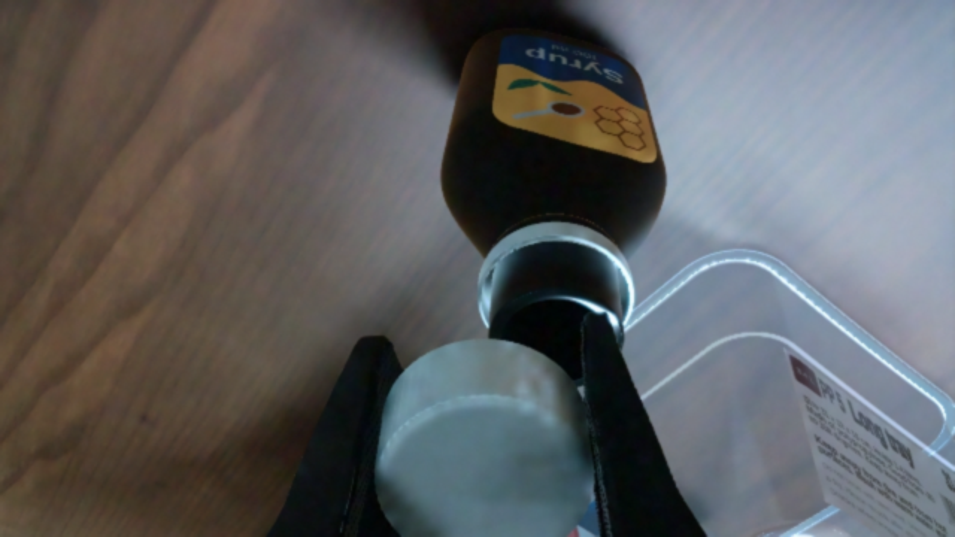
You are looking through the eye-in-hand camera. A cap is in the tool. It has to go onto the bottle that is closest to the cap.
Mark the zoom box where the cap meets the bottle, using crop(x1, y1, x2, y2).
crop(200, 57, 680, 537)
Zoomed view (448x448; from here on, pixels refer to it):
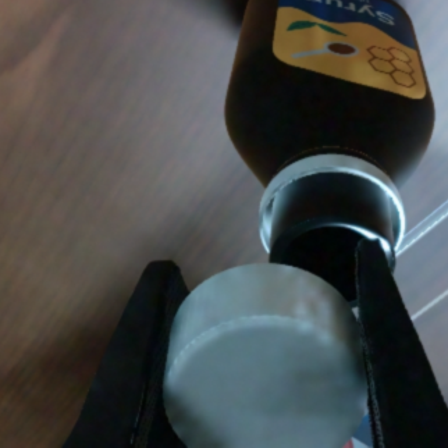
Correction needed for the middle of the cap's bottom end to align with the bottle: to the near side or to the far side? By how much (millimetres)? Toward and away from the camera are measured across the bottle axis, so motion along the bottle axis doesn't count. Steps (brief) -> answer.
Leading end at (265, 345), bottle at (331, 266)
Gap along the axis ≈ 29.1 mm
Pushed straight on, it lands at (273, 233)
Its miss has a component of 31.5 px to the near side
Scale that way ≈ 4.04 px/mm
Offset = 31.5 / 4.04 = 7.8 mm
So: Far side, 7.8 mm
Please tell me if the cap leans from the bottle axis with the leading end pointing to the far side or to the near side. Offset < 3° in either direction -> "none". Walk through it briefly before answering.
Leading end at (265, 345)
10 mm back along its center line: (265, 385)
If it were straight, that would be at (261, 394)
The difference has a component of 8.1 px to the near side
At about 4.51 px/mm, that's 8.1 / 4.51 = 1.8 mm
Its back end leans asin(1.8 / 10) = 10° that way, so its leading end points to the far side
So: Far side
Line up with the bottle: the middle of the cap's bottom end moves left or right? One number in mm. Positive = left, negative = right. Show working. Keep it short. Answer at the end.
Leading end at (265, 345), bottle at (331, 266)
Gap along the axis ≈ 29.1 mm
Pushed straight on, it lands at (273, 233)
Its miss has a component of 59.2 px left
Scale that way ≈ 5.22 px/mm
Offset = 59.2 / 5.22 = 11.3 mm
So: -11.3
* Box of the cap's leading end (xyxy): [170, 263, 360, 419]
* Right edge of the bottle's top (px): (396, 268)
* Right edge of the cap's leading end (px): (360, 345)
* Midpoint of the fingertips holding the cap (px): (266, 266)
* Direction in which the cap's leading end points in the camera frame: [0.01, -0.43, 0.90]
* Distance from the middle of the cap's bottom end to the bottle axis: 13.8 mm
